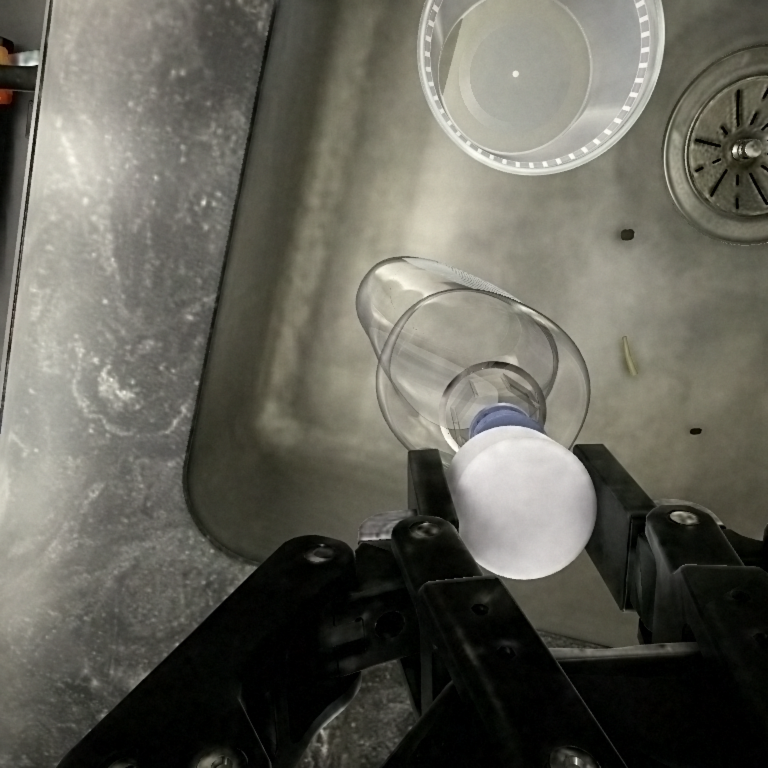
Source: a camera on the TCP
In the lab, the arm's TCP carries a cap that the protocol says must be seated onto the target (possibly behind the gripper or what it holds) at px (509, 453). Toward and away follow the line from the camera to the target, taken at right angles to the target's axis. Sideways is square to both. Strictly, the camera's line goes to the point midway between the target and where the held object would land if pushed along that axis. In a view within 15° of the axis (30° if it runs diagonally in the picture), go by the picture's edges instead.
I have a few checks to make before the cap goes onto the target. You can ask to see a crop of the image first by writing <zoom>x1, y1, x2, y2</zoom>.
<zoom>380, 400, 640, 660</zoom>
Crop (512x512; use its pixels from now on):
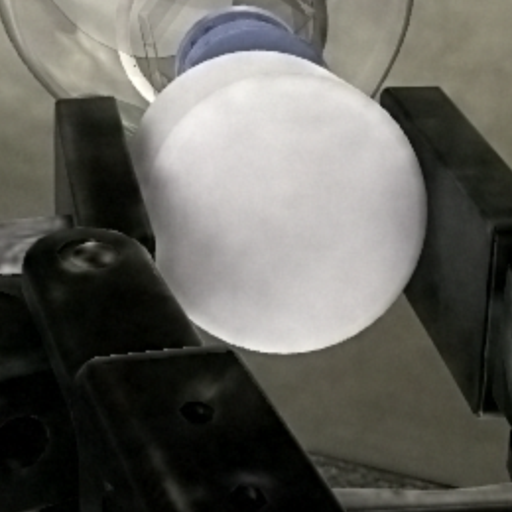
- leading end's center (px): (255, 180)
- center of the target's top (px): (255, 104)
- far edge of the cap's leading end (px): (305, 298)
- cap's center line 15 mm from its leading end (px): (283, 210)
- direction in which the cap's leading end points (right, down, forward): [-0.03, -0.07, 1.00]
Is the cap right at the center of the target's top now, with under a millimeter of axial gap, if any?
no
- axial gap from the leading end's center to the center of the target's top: 10.4 mm
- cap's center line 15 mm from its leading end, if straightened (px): (275, 235)
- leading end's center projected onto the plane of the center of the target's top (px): (242, 148)
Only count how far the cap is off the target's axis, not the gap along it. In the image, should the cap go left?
No
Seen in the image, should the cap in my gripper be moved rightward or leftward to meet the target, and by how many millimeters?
Rightward, 3.6 mm
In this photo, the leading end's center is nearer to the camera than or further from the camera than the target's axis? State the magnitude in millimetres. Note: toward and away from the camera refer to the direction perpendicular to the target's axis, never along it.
further, 4.9 mm
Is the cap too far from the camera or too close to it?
Too far from the camera, by 4.9 mm.
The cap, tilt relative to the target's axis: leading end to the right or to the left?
left
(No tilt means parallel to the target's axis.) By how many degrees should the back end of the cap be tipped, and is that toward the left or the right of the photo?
6.7°, toward the left.
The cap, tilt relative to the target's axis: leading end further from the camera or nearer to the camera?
further
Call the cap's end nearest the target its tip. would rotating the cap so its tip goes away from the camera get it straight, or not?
no
